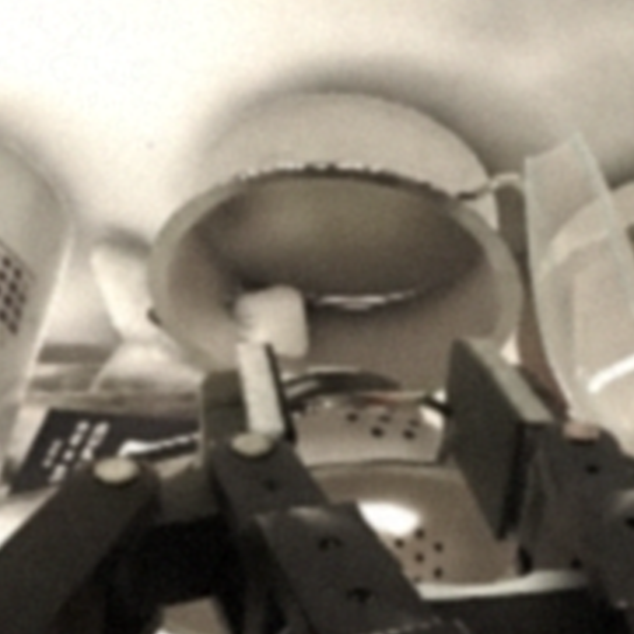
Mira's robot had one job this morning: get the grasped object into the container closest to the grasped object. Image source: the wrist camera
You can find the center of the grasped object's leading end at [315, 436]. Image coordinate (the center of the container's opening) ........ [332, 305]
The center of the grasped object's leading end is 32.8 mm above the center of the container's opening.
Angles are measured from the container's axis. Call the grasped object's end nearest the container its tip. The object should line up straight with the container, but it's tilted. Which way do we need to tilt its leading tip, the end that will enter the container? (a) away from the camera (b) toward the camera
b
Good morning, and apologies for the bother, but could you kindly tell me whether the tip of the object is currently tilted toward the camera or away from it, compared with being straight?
Away
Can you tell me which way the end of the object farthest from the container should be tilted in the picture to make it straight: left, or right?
Left
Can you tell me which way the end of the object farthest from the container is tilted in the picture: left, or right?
Right
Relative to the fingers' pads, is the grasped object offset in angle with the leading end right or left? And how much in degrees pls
0°
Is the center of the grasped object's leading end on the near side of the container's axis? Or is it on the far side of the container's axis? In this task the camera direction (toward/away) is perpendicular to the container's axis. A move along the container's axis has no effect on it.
Far side
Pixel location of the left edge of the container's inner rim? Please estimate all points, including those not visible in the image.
[164, 290]
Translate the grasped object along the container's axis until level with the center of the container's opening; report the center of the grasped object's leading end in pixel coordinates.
[326, 334]
